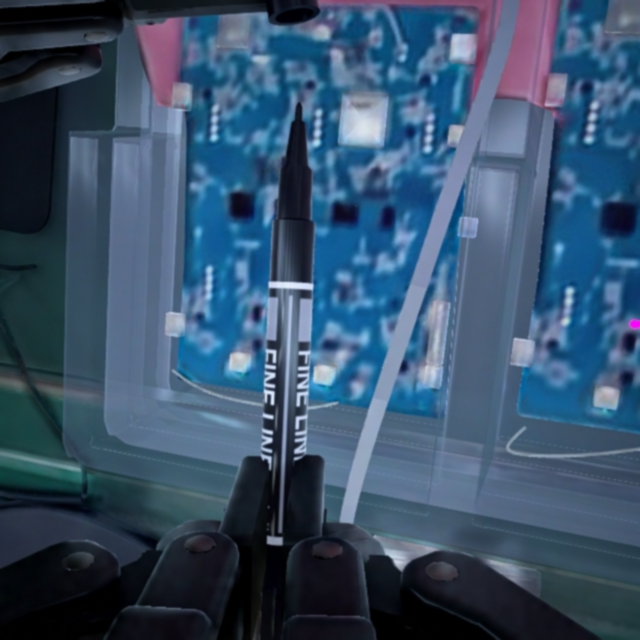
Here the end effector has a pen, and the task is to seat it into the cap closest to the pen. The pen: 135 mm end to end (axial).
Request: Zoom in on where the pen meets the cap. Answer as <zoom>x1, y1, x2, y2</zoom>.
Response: <zoom>140, 0, 450, 310</zoom>
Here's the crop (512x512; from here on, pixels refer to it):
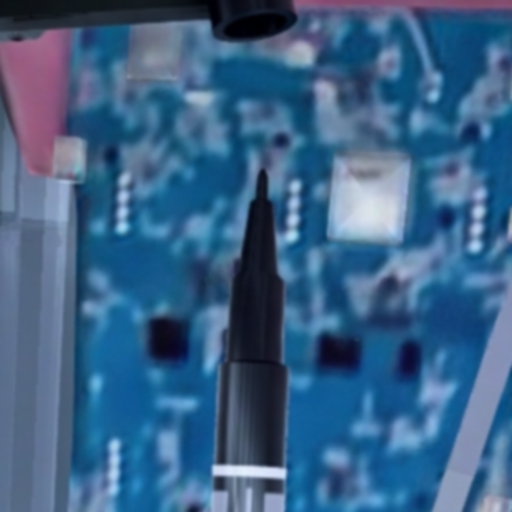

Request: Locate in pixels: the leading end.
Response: (263, 169)

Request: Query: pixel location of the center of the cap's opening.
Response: (254, 25)

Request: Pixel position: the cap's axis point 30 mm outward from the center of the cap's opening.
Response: (293, 264)

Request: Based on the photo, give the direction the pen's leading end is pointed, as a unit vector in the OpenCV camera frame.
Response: [0.05, -1.00, -0.02]

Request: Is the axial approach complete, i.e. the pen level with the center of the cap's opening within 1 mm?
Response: No

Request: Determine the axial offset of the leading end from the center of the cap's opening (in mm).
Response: 15.7

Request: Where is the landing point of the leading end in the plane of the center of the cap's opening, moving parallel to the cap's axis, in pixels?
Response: (243, 50)

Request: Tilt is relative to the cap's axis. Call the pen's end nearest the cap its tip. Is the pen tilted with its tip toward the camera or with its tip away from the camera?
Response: It's tilted 4° with its tip away from the camera.

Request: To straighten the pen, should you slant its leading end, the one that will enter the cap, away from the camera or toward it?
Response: toward

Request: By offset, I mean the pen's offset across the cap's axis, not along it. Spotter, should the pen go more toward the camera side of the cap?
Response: Yes

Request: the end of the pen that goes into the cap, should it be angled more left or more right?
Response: left

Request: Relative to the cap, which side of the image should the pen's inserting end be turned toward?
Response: Left

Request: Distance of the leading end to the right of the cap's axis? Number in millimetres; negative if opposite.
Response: -1.9

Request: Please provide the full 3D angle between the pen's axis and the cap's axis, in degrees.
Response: 13
